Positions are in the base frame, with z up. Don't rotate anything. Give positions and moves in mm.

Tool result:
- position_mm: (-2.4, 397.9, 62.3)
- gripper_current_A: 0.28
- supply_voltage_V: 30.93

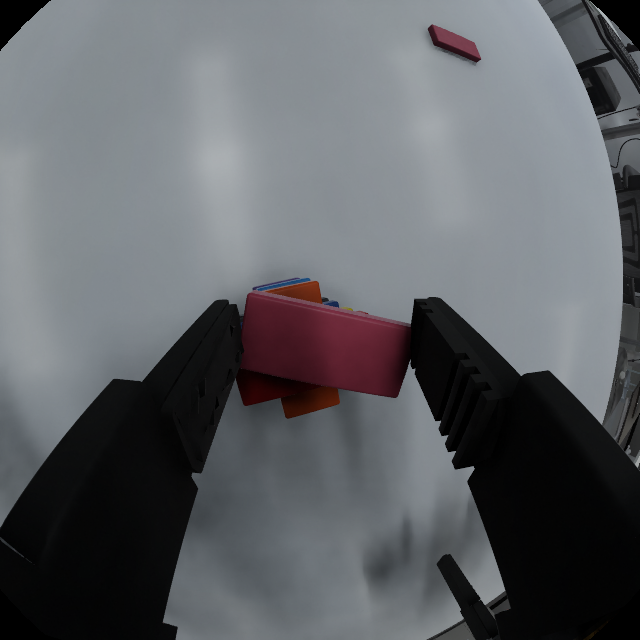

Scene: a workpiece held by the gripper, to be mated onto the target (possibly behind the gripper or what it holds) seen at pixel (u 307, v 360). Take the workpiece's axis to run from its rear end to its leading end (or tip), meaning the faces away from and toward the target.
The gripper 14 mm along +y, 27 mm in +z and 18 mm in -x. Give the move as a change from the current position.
(-18.0, 14.0, 27.0)
